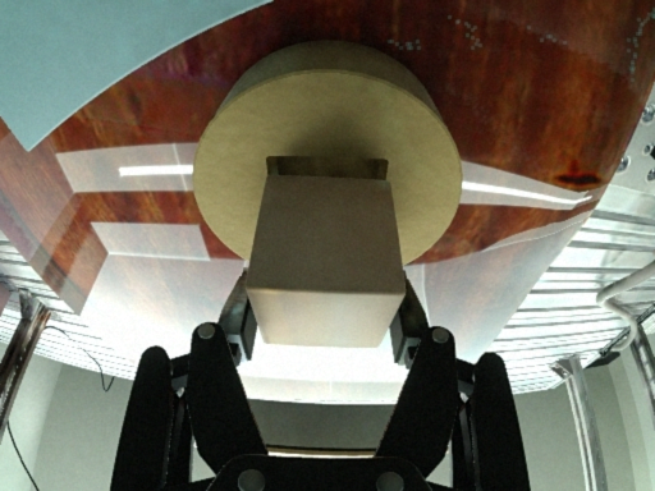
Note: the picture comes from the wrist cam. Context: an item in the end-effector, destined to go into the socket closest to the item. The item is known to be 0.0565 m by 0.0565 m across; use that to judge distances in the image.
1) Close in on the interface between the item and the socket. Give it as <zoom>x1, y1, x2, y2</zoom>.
<zoom>210, 120, 520, 430</zoom>
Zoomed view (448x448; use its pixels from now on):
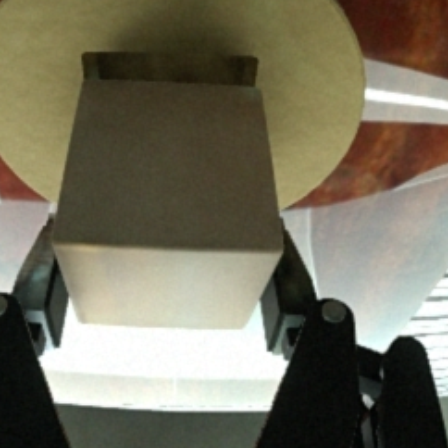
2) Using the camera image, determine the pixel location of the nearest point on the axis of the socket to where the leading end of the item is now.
(168, 133)
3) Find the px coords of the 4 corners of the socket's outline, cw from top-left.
(80, 51), (259, 56), (239, 176), (96, 172)
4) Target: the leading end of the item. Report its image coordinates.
(168, 140)
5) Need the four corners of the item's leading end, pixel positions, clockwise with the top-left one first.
(81, 76), (262, 85), (236, 191), (94, 185)
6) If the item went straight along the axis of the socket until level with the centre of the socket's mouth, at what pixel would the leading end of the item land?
(169, 127)
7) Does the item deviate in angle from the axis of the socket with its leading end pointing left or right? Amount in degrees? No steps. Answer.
left, 1°
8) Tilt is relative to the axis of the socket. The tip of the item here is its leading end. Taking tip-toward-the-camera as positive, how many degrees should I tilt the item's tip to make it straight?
-4 degrees
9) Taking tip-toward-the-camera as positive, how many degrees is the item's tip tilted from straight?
4 degrees
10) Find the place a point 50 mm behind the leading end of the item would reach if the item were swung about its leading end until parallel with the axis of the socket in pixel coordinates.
(163, 262)
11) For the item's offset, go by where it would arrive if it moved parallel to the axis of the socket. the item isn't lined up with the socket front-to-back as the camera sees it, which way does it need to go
forward, toward the camera
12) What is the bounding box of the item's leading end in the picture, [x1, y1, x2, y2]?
[81, 76, 262, 191]
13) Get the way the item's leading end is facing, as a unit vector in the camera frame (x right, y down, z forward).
[0.02, -0.80, 0.60]
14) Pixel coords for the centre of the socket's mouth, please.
(168, 120)
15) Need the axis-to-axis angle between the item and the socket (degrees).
4°
